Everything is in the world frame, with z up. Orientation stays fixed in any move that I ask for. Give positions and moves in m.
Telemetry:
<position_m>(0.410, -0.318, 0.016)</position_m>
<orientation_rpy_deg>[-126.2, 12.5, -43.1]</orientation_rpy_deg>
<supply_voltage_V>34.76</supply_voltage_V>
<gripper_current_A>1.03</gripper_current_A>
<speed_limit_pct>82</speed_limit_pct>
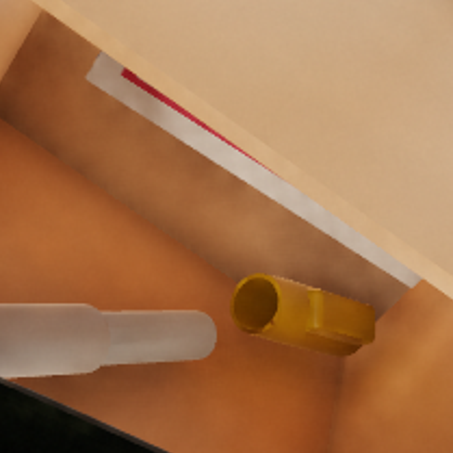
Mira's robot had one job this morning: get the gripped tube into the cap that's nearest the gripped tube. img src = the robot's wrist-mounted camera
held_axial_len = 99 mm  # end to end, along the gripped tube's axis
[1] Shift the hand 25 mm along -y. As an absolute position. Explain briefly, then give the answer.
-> Now at (0.410, -0.318, 0.016)
Move by (0.000, -0.025, 0.000)
x: 0.410 + 0.000 = 0.410
y: -0.318 - 0.025 = -0.343
z: 0.016 + 0.000 = 0.016
=> (0.410, -0.343, 0.016)

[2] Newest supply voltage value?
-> 34.76 V
